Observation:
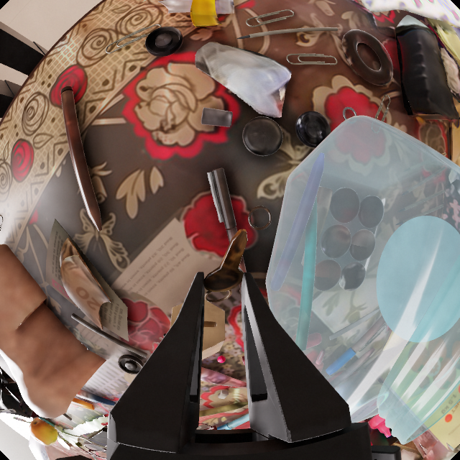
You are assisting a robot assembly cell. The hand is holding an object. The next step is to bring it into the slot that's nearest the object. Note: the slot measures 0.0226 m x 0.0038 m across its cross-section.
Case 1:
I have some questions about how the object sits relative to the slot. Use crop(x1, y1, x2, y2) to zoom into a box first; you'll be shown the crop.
crop(140, 200, 280, 340)
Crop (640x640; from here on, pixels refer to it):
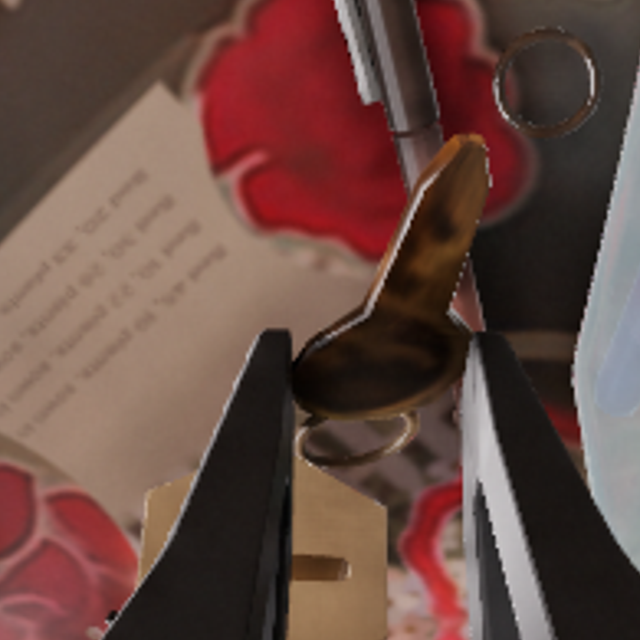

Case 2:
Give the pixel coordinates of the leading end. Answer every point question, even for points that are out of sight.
x=343, y=465

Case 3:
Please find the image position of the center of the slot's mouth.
x=263, y=565

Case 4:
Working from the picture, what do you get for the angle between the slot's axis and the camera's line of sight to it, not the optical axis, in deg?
18 degrees

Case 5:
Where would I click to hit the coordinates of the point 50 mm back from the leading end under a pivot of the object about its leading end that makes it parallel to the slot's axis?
x=395, y=221

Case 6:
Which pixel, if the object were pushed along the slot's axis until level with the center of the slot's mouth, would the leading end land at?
x=336, y=501

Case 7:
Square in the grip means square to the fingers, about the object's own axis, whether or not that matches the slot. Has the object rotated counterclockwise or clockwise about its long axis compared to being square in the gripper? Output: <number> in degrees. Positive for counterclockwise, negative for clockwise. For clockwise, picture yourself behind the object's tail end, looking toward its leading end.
13

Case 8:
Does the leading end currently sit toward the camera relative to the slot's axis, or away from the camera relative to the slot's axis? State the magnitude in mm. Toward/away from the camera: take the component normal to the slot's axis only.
away, 11 mm

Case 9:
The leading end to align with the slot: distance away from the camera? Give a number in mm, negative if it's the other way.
-11

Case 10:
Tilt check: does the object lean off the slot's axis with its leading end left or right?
left

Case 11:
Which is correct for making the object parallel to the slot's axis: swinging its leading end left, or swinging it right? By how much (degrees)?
right, 6 degrees

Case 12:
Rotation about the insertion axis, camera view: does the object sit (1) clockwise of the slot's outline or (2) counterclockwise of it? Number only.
2

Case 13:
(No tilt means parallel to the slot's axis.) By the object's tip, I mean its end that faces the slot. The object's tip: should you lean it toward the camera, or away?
away
